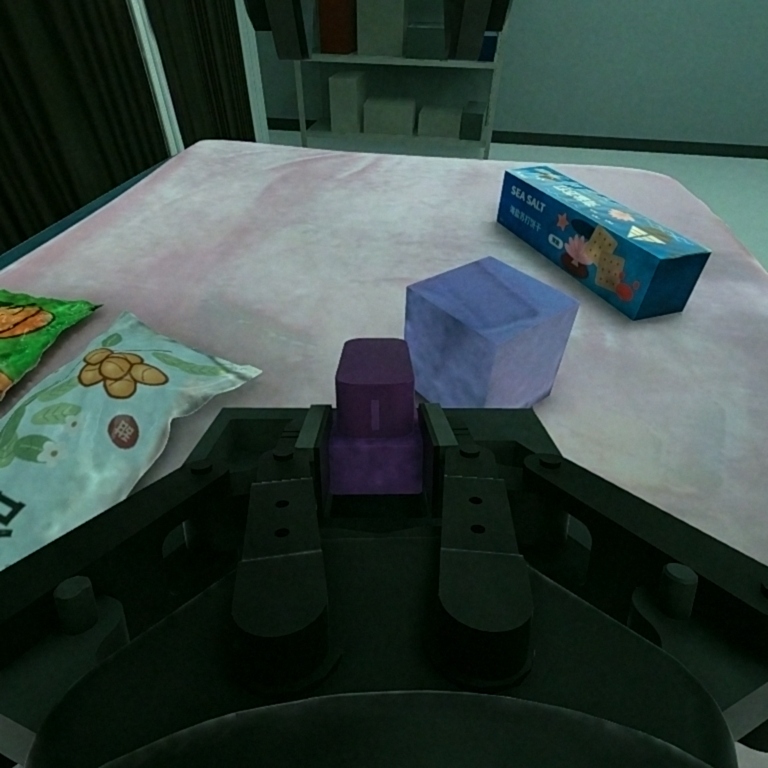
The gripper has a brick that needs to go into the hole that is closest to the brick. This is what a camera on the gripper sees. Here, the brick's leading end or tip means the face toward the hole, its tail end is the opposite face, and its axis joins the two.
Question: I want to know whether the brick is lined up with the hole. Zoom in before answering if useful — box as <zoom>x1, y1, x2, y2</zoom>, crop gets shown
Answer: <zoom>220, 290, 520, 590</zoom>
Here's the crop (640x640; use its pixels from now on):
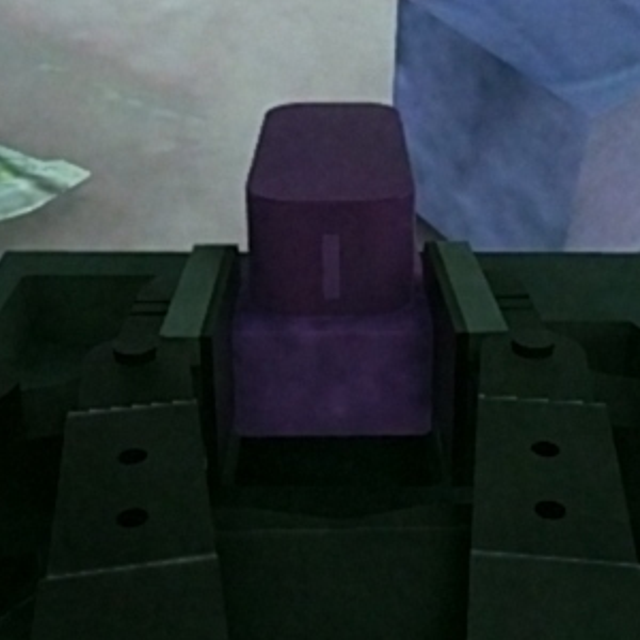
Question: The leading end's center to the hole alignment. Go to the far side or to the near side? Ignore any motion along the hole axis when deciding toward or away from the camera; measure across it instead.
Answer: Near side
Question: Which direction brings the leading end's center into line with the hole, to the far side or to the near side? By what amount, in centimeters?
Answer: Near side, 0.18 cm
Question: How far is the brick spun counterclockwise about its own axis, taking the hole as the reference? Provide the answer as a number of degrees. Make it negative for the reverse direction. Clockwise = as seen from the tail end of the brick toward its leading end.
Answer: 1
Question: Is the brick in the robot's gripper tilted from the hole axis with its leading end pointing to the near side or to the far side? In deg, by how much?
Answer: Near side, 4°
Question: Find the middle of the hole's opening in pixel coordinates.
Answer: (332, 362)
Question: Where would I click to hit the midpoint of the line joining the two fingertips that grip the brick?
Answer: (332, 315)
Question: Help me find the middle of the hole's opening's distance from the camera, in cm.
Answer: 18.4 cm
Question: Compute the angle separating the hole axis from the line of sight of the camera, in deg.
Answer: 57°
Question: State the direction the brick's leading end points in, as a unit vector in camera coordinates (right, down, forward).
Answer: [0.01, 0.94, 0.34]
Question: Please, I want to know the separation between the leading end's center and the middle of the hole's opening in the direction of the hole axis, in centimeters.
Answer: 0.39 cm
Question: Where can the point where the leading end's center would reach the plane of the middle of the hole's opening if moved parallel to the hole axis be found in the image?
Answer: (334, 357)
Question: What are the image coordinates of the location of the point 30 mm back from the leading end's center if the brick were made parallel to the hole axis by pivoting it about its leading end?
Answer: (333, 185)
